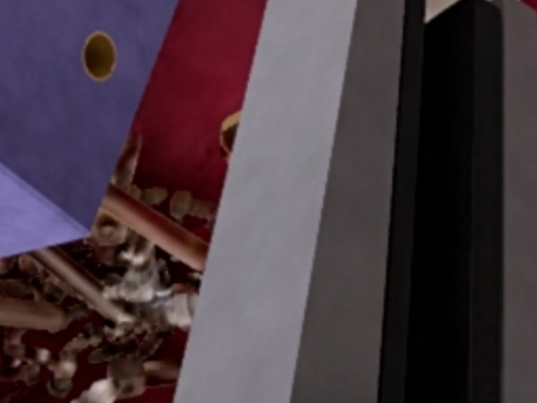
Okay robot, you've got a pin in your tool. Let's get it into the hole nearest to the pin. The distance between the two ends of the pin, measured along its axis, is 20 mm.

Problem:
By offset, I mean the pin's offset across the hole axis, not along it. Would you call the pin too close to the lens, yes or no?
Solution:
Yes

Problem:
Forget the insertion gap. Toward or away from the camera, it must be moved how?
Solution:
Away from the camera

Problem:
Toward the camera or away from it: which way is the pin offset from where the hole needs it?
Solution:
Toward

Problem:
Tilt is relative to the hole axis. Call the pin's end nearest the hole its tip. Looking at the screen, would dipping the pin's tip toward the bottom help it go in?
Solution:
No

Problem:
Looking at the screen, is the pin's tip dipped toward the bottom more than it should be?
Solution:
Yes

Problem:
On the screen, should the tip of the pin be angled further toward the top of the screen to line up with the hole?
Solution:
Yes

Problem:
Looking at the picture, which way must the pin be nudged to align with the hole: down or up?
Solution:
Up

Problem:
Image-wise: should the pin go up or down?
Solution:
Up

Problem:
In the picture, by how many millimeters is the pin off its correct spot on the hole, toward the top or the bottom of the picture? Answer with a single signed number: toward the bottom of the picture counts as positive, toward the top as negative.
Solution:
+11.2 mm
